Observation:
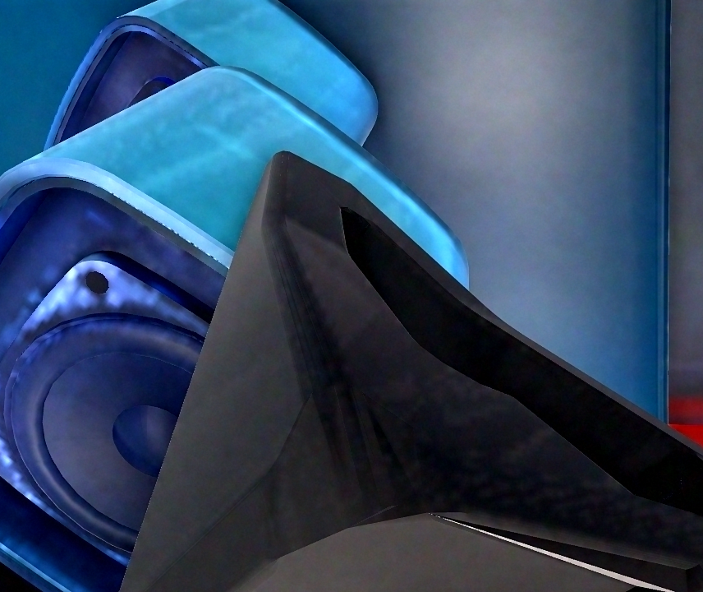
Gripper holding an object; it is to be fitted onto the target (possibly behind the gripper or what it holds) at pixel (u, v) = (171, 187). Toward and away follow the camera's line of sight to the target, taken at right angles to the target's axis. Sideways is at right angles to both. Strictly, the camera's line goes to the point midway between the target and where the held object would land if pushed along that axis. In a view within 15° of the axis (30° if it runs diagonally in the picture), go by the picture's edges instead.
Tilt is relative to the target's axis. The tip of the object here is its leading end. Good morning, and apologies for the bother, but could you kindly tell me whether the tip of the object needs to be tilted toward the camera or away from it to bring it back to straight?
Toward
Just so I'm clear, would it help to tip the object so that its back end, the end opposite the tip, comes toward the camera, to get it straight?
No
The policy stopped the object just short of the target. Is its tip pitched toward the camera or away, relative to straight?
Its tip is pitched away from the camera.
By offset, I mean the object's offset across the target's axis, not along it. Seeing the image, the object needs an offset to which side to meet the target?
The left
